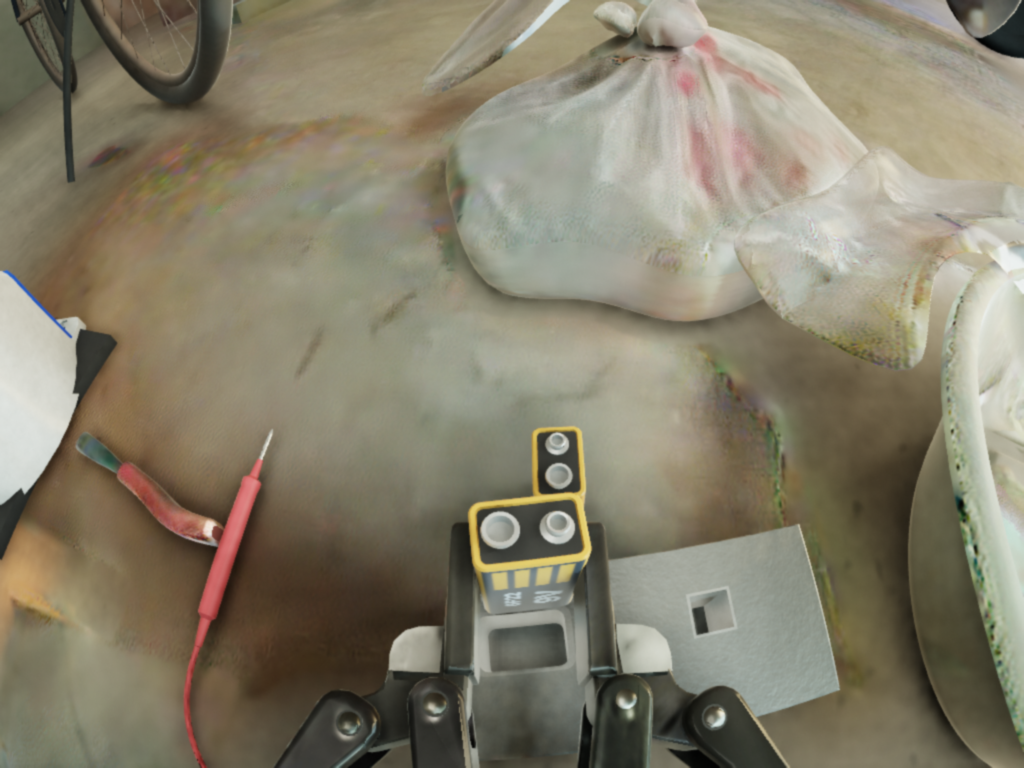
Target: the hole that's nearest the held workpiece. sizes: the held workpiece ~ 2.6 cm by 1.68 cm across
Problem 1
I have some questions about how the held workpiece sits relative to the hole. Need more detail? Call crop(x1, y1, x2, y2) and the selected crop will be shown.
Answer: crop(380, 440, 660, 720)
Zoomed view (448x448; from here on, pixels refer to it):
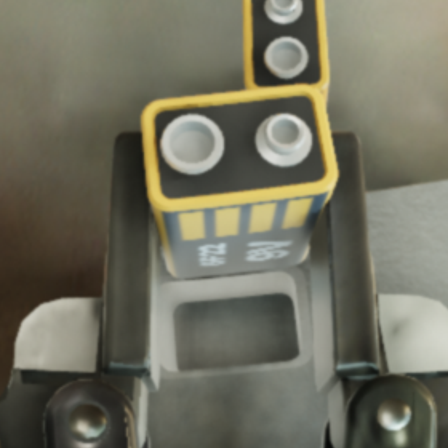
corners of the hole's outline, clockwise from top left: [153, 283], [293, 269], [304, 359], [159, 372]
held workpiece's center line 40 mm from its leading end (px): [237, 157]
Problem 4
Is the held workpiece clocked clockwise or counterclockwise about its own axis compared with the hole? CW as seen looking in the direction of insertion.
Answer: counterclockwise
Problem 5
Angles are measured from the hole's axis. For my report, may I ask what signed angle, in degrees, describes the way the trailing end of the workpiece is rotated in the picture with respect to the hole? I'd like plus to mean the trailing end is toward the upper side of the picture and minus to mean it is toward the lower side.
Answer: +2°
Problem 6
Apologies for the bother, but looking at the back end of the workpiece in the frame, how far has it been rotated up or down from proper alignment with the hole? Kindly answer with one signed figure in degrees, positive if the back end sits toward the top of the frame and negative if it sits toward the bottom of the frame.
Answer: +2°
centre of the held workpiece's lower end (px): [233, 230]
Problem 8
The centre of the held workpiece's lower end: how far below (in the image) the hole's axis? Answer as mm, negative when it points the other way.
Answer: -17
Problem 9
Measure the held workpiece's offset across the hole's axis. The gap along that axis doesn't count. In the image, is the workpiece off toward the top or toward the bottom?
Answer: Top
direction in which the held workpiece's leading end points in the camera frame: [0.01, 0.61, 0.79]
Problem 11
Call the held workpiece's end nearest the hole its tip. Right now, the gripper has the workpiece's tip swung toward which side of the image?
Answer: Left
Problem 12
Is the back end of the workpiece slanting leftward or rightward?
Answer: It slants rightward.
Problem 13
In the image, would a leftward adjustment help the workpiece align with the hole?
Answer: Yes
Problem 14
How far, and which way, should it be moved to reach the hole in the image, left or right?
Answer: 2 mm left
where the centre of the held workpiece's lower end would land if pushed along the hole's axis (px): [235, 238]
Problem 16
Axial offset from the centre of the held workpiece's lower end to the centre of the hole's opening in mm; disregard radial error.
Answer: Hard to tell from nearly end-on: about 0 to 14 mm. A side view would settle it.
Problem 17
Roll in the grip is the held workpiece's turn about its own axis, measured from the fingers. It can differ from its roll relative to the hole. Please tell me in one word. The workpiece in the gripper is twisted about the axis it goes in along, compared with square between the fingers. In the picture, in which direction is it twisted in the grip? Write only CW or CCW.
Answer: CCW
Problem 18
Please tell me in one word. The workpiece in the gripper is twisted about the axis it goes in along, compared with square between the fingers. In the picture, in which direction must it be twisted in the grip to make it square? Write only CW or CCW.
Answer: CW
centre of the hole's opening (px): [227, 321]
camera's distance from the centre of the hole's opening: 16.3 cm
